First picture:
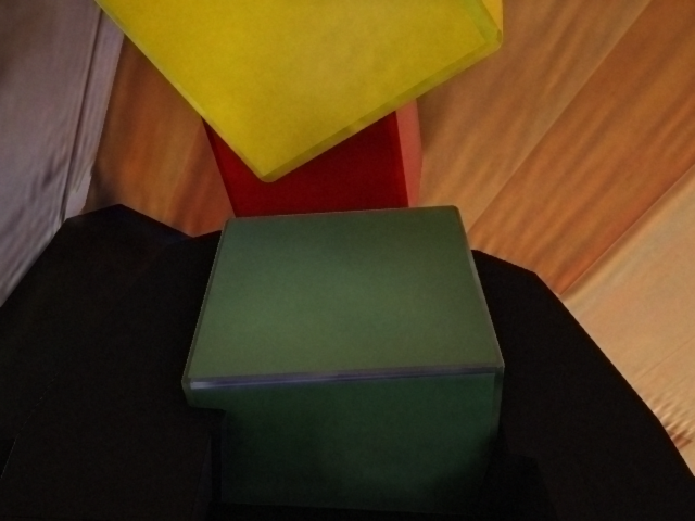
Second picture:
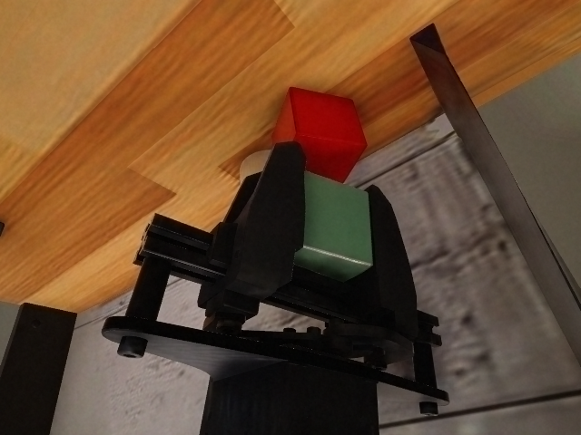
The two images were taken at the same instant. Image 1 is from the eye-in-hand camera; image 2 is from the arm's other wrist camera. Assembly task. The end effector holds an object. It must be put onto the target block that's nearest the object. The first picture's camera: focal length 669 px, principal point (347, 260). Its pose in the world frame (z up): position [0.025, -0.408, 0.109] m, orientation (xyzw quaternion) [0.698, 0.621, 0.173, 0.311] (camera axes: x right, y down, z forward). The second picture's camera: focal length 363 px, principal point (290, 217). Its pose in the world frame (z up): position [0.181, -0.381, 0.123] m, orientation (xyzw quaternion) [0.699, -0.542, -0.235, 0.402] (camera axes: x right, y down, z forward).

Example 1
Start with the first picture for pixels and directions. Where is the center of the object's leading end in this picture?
(348, 301)
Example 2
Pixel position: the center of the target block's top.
(310, 186)
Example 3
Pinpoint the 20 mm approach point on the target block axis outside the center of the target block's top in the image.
(284, 268)
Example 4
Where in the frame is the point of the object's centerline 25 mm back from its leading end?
(350, 450)
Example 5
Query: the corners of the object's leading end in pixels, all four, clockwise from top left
(223, 216), (459, 202), (453, 372), (257, 382)
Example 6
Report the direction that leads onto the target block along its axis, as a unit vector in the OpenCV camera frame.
[0.14, -0.65, 0.75]
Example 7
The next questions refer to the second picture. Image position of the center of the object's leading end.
(311, 201)
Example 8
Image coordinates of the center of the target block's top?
(320, 166)
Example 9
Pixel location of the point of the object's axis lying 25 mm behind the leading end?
(308, 263)
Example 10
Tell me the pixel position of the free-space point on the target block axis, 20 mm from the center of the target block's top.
(328, 204)
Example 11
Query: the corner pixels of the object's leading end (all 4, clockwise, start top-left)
(290, 164), (369, 191), (328, 230), (260, 210)
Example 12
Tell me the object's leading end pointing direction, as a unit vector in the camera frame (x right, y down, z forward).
[0.07, -0.83, 0.56]
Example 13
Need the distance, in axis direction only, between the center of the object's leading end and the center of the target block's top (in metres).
0.0226 m
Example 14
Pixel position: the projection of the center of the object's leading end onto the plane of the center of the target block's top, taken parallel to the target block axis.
(303, 156)
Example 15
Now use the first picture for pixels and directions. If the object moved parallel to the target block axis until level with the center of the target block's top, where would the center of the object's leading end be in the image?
(368, 203)
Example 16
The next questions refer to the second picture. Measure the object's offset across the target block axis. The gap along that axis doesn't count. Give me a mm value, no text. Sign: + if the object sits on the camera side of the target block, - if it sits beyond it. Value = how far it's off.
7.7
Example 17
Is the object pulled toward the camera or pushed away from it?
pulled
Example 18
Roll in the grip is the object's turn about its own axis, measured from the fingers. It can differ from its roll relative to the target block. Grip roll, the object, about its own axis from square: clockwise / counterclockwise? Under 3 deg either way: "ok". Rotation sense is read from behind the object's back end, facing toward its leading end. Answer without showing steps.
counterclockwise
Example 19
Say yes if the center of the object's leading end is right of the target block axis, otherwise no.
no
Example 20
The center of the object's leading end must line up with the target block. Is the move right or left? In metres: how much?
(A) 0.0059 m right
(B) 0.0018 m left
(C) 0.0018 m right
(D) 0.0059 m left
A
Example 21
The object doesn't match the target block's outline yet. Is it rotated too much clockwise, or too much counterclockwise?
It's rotated too much clockwise.
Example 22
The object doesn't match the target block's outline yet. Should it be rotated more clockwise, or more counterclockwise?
It should be rotated more counterclockwise.
